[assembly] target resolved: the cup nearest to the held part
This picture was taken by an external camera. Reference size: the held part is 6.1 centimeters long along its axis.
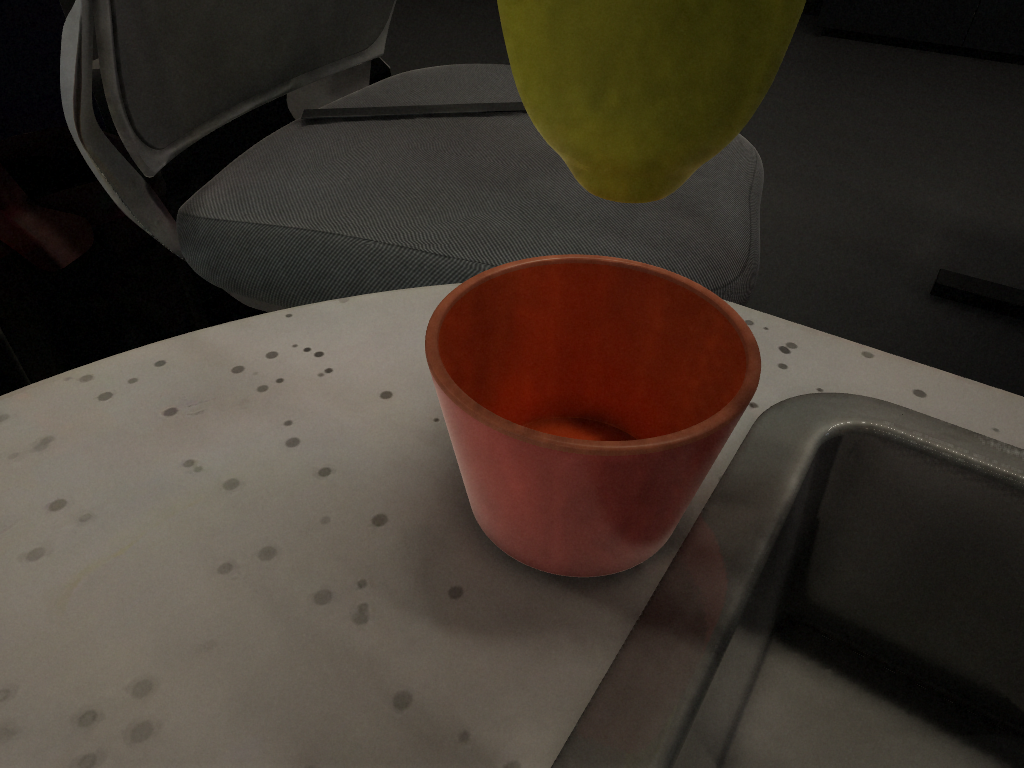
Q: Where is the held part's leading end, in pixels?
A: [629, 195]
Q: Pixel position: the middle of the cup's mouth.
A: [590, 332]
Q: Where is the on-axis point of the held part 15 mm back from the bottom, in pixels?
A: [637, 86]
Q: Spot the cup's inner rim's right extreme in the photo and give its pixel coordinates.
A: [748, 350]
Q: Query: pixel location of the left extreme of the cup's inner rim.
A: [441, 315]
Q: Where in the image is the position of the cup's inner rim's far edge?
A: [601, 259]
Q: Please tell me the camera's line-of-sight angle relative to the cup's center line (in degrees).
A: 56
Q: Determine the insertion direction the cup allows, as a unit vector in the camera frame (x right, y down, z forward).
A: [-0.02, 0.77, 0.63]
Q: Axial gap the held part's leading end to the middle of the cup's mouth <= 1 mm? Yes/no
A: No
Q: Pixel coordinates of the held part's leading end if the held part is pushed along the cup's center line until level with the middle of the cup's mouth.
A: [609, 340]
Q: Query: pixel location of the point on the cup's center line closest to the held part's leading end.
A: [606, 188]
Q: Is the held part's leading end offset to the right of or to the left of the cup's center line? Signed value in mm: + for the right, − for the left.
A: +3
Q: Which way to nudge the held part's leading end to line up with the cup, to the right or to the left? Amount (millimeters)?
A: 3 mm left
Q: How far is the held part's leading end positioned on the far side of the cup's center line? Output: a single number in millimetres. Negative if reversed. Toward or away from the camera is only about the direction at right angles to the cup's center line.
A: -2
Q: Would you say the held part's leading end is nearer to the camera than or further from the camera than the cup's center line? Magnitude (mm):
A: 2 mm nearer
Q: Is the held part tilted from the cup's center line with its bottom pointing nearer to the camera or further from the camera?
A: Nearer
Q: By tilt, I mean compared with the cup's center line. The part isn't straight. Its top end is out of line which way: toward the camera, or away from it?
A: away
